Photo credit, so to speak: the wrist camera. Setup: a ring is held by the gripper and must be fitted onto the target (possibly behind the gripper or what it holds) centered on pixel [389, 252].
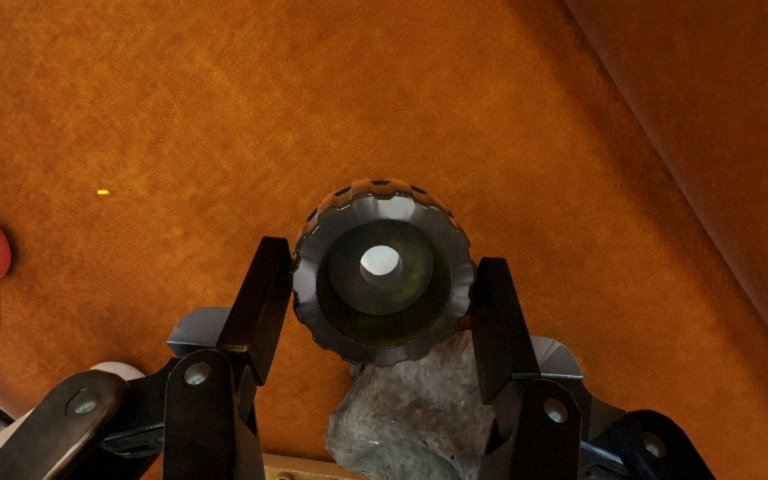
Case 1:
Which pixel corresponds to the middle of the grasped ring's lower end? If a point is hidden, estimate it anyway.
[379, 256]

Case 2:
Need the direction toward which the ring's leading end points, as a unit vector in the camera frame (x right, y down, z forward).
[-0.07, -0.24, 0.97]

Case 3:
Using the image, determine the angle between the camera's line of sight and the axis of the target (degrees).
21

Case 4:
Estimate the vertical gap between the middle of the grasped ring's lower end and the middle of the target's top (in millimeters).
7.9

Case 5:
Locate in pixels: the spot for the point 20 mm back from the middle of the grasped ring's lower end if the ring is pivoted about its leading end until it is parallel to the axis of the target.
[371, 276]

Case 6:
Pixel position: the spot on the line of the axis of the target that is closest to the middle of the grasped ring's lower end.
[387, 259]

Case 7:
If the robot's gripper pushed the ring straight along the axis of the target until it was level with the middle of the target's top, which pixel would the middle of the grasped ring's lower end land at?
[381, 249]

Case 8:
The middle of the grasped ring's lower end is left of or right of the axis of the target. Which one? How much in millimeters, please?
3.4 mm left

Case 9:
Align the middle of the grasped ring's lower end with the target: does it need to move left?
No

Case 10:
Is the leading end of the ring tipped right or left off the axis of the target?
Left

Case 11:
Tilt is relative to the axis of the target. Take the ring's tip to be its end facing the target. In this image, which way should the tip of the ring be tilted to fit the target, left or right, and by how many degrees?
Right, 9 degrees

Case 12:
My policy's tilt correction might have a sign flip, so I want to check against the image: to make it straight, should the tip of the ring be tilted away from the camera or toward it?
The tip should be tilted toward the camera.

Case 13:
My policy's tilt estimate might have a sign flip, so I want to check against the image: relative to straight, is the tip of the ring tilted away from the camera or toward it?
The tip is tilted away from the camera.

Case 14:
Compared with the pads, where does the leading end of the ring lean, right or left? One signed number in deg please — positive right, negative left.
-3
